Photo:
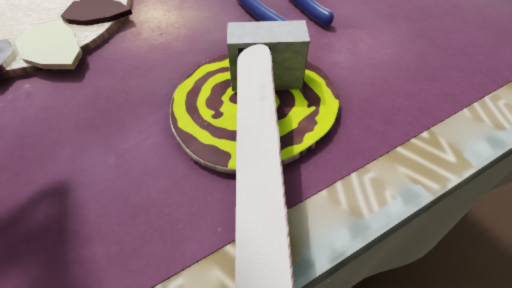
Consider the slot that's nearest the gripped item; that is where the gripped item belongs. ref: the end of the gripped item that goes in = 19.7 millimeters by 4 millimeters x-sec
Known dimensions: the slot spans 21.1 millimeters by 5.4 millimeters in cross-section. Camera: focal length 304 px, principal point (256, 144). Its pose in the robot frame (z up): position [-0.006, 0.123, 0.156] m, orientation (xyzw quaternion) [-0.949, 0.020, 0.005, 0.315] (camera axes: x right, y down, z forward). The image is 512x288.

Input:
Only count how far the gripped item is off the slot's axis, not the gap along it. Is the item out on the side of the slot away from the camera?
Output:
No
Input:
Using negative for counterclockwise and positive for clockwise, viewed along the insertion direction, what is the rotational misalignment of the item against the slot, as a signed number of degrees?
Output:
-19°
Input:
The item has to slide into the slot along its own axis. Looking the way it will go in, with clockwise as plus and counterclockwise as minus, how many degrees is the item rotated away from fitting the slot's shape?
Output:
-19°
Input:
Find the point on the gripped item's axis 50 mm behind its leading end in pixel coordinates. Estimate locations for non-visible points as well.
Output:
(256, 108)
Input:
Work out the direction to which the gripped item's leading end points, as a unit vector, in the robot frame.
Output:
[0.01, 1.00, -0.01]
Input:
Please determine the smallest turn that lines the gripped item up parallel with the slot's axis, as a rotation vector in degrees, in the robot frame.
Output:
[1, 0, 0]
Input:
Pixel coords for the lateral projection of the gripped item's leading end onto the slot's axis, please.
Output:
(254, 52)
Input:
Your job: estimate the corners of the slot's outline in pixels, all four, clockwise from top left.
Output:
(236, 48), (272, 47), (271, 54), (237, 55)
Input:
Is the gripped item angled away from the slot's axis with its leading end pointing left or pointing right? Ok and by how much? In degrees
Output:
0 degrees
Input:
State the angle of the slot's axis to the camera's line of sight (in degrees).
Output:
36 degrees
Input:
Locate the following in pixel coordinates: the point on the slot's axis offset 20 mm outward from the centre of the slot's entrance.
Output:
(255, 73)
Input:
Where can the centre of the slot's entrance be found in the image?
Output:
(254, 51)
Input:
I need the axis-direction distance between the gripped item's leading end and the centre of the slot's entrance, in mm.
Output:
1.0 mm
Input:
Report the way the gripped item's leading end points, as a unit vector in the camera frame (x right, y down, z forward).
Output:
[-0.03, -0.79, 0.61]
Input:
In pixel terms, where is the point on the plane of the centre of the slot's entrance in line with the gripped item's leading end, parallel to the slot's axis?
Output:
(253, 47)
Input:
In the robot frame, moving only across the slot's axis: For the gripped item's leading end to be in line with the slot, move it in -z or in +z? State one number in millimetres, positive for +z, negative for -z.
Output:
-3.3
